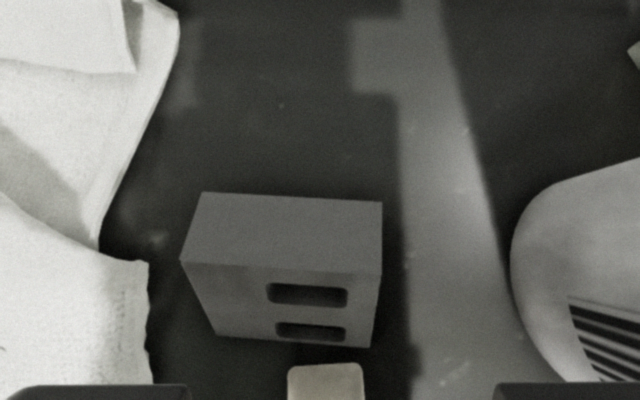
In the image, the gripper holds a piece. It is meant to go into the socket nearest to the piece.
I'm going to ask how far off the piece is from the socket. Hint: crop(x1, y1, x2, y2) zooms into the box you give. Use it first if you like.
crop(250, 220, 430, 400)
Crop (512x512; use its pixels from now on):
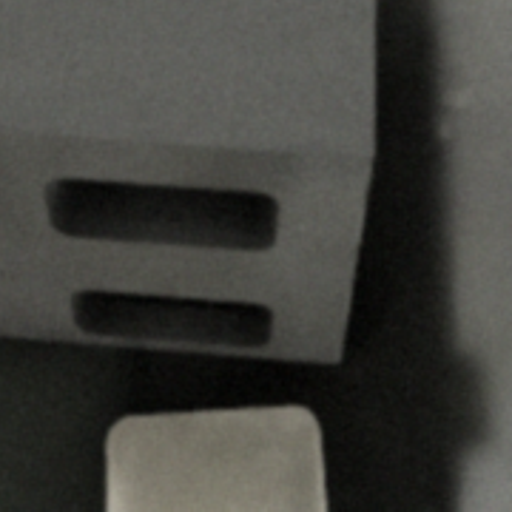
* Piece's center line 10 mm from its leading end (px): (219, 504)
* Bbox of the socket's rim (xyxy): [66, 288, 273, 349]
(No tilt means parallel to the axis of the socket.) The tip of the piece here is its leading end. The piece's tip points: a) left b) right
a
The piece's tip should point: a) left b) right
b
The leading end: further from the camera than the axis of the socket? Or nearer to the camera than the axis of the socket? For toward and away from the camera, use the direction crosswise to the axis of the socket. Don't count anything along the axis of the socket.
Nearer
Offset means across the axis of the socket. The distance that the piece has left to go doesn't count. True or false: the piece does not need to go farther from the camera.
False
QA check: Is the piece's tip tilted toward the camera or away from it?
The tip is tilted 9° toward the camera.
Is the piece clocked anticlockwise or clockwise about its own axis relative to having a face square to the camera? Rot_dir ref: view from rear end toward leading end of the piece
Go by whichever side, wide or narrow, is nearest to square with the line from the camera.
Anticlockwise
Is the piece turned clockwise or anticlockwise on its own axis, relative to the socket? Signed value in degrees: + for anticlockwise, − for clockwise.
+5
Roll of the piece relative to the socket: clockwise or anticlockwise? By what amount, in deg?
Anticlockwise, 5 degrees
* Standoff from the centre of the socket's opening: 13 mm
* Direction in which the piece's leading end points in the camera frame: [-0.05, -0.86, 0.51]
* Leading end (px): (214, 416)
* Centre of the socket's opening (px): (171, 319)
